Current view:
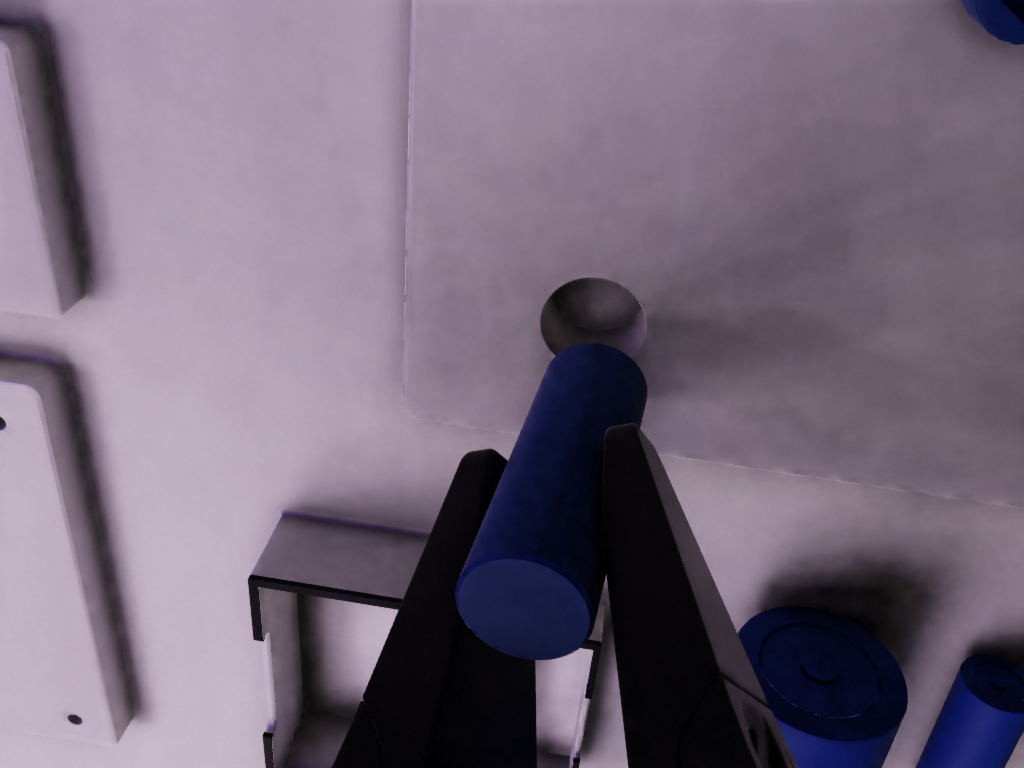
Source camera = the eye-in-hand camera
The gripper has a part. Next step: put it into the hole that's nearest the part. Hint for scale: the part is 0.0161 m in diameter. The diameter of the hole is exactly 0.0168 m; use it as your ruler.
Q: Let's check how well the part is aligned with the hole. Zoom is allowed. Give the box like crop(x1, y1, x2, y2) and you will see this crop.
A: crop(340, 200, 860, 720)
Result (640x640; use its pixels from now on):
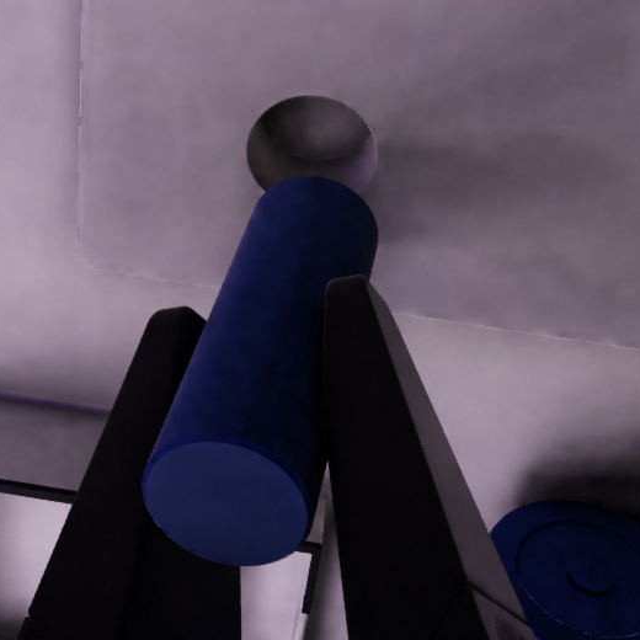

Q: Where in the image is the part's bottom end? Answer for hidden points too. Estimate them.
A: (314, 230)

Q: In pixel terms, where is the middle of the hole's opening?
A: (311, 154)

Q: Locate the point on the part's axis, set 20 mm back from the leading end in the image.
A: (284, 322)

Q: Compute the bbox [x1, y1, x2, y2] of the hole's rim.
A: [247, 96, 375, 209]

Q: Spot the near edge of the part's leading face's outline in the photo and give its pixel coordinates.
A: (322, 175)

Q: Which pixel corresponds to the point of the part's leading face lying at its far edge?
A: (307, 283)

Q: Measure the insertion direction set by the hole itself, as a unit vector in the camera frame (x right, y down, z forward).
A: [0.14, -0.53, 0.84]

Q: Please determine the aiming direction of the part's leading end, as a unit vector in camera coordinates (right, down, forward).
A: [0.24, -0.51, 0.83]

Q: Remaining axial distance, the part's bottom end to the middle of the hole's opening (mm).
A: 10.6 mm

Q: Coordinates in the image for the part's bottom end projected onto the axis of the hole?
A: (305, 196)

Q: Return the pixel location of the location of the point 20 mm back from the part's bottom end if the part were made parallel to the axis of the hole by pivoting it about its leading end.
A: (302, 326)

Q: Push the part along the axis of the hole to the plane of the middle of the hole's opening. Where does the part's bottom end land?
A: (319, 188)

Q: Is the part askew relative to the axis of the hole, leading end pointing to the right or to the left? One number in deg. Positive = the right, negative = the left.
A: 5.7

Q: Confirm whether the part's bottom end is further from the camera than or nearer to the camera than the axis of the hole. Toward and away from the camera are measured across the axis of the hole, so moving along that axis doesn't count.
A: Further

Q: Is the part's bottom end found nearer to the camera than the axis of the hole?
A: No

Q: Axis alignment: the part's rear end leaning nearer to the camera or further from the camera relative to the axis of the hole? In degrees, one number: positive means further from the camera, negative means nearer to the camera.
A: -0.4

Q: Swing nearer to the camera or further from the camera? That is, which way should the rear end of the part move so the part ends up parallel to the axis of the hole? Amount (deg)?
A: 0.4° further

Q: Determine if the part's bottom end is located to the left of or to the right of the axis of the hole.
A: Right

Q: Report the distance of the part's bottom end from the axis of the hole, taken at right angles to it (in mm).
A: 5.1
